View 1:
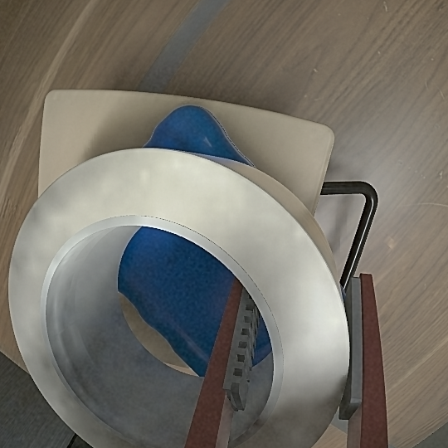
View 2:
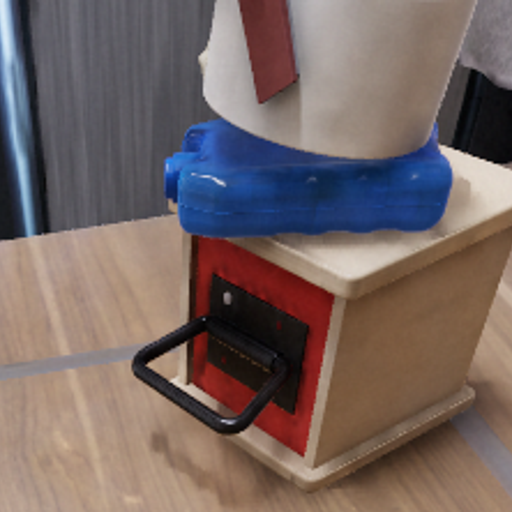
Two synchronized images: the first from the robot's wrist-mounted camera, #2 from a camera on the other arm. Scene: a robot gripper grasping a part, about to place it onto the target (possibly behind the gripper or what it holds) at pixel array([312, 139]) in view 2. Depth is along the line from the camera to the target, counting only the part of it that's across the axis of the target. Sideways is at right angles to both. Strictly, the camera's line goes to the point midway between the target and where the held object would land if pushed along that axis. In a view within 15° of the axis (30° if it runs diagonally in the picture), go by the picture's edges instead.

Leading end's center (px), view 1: (197, 301)
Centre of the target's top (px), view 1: (210, 284)
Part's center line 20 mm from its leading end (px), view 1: (180, 320)
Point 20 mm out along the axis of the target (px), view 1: (201, 305)
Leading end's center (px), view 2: (314, 109)
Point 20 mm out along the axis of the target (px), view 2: (320, 82)
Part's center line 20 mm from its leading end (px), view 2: (328, 50)
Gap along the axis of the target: 9.3 mm
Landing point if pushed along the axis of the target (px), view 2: (310, 135)
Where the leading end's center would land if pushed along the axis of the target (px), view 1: (202, 292)
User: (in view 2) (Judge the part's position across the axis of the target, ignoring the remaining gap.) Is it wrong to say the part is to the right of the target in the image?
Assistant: Yes
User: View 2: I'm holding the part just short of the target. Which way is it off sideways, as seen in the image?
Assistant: Left.
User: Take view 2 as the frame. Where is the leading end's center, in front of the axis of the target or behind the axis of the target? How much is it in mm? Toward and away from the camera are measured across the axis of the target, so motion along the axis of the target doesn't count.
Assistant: 5.6 mm behind
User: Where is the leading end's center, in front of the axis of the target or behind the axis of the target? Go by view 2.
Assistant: Behind
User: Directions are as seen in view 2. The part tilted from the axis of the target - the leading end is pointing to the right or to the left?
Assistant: Left
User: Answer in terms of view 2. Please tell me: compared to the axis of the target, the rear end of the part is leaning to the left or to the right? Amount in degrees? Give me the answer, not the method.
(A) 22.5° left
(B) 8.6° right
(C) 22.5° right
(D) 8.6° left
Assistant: B
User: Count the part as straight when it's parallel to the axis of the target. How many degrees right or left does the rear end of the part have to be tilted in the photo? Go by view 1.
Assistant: 8.0° right.
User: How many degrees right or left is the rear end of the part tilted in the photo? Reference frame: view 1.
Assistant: 8.0° left.
